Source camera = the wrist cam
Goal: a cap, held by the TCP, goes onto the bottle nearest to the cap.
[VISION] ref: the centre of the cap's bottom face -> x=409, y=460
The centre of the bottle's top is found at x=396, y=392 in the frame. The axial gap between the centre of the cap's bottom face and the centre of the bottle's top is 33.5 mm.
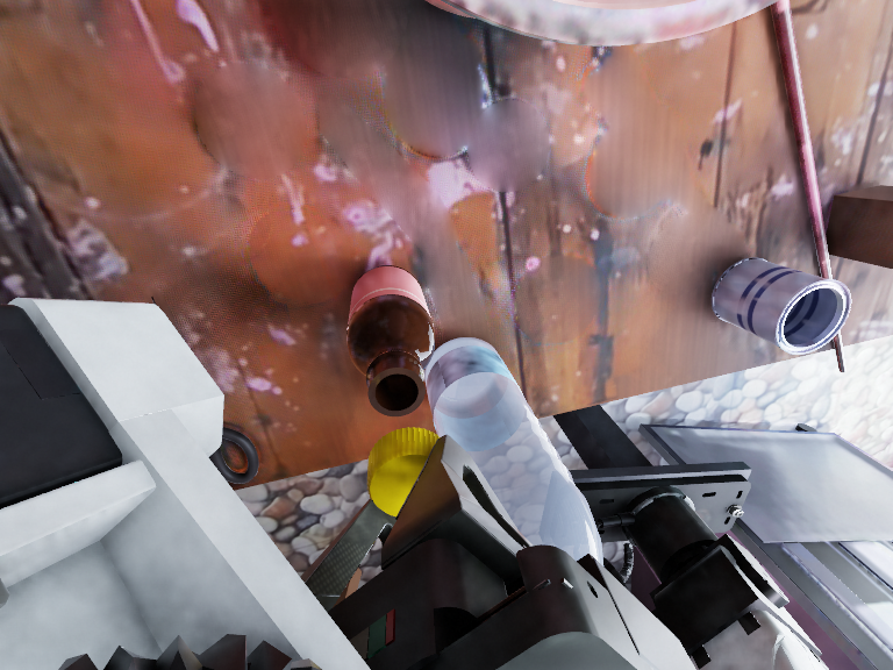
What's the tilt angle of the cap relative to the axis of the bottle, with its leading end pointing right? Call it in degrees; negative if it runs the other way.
2
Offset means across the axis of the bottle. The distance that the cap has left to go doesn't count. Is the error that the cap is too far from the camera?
Yes
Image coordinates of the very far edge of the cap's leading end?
x=412, y=491
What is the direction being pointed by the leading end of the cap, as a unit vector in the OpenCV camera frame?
[-0.13, -0.40, 0.91]
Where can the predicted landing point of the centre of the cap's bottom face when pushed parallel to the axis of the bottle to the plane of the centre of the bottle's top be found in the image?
x=403, y=411
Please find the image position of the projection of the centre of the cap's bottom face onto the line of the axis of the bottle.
x=401, y=440
